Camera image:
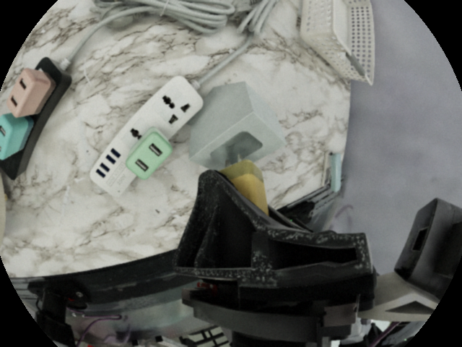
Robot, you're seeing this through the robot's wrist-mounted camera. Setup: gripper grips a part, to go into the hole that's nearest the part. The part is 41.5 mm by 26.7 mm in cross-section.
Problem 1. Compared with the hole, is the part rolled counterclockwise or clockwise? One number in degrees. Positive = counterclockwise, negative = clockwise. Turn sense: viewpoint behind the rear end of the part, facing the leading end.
-8
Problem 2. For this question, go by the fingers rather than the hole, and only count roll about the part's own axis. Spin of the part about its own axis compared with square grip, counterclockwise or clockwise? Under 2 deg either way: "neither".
clockwise
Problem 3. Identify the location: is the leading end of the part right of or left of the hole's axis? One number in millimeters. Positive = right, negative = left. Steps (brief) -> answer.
Leading end at (233, 157), hole at (235, 150)
Gap along the axis ≈ 8.3 mm
Pushed straight in, it lands at (232, 150)
Its miss has a component of 3.2 px left
Scale that way ≈ 1.09 px/mm
Offset = 3.2 / 1.09 = 2.9 mm
Answer: -2.9
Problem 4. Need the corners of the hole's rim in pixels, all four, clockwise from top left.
(207, 155), (244, 129), (265, 145), (229, 166)
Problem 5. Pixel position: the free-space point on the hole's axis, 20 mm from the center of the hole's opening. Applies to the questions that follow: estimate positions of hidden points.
(238, 168)
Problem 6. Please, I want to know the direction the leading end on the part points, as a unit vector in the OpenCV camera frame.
[-0.05, -0.85, 0.52]
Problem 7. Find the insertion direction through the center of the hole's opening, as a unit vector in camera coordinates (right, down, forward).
[-0.08, -0.86, 0.51]
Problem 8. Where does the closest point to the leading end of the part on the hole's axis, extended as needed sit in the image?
(236, 157)
